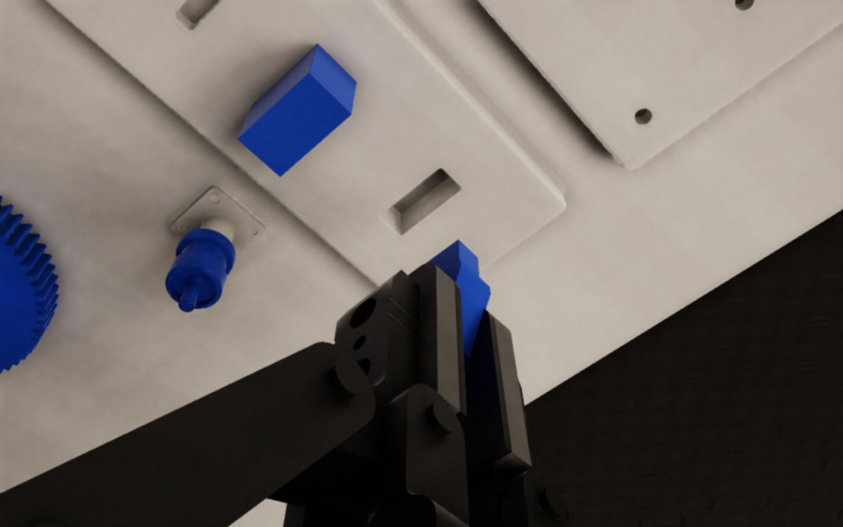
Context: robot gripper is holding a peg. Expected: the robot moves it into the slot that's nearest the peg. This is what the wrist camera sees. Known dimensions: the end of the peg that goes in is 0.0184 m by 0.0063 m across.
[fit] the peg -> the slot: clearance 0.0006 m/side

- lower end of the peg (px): (435, 272)
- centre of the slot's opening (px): (420, 202)
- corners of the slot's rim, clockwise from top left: (379, 216), (440, 167), (462, 188), (400, 236)
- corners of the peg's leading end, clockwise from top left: (393, 286), (458, 239), (478, 257), (413, 304)
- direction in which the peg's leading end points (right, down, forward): [0.01, -0.58, 0.81]
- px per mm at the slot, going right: 4.3
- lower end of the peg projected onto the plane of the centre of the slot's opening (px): (433, 210)

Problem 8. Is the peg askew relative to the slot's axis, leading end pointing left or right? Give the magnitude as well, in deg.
right, 1 deg

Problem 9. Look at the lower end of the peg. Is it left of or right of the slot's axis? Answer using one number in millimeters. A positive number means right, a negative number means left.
3.2

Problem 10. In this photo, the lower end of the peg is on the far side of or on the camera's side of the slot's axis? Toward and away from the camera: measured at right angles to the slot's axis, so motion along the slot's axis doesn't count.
far side

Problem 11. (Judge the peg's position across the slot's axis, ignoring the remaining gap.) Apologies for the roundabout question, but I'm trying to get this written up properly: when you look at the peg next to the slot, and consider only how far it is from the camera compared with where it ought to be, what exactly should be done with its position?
Move it closer to the camera

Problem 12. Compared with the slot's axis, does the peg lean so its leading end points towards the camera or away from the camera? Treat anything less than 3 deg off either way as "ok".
ok
